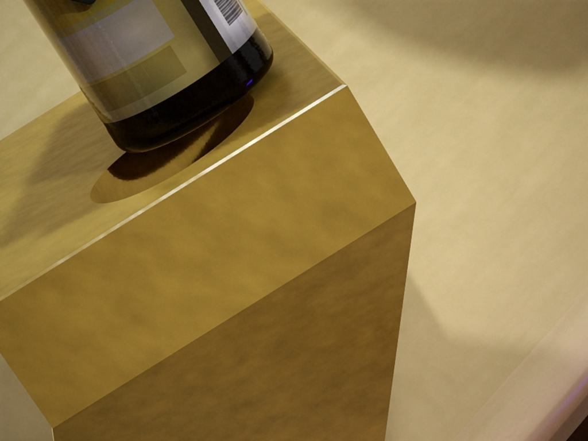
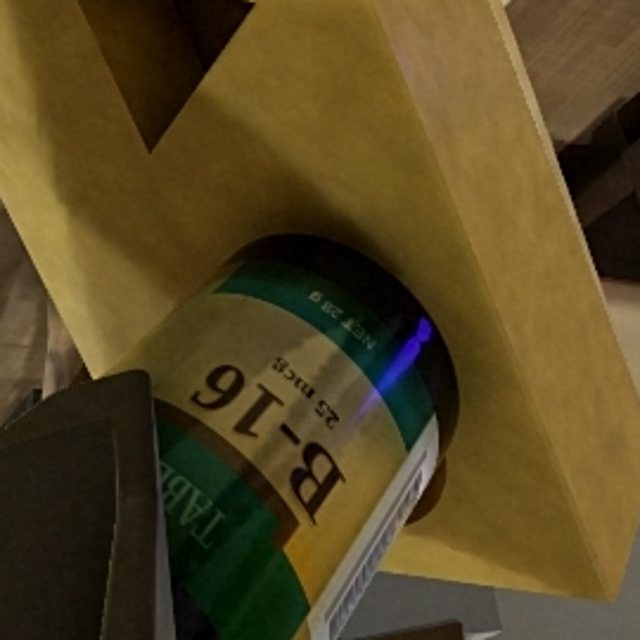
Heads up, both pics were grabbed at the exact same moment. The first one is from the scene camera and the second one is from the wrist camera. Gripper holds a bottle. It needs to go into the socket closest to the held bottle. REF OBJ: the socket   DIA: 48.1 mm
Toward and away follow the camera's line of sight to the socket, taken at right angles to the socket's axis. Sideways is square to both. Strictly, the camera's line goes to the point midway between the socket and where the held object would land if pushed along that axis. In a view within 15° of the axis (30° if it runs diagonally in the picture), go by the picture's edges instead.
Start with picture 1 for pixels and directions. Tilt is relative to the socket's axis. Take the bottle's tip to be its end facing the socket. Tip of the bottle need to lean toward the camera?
No

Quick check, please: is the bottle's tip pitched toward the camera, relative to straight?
Yes

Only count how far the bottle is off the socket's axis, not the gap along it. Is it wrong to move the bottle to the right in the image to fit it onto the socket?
Yes

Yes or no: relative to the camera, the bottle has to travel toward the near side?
Yes

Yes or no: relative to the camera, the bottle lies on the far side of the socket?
Yes

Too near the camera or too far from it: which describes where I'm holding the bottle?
Too far from it.
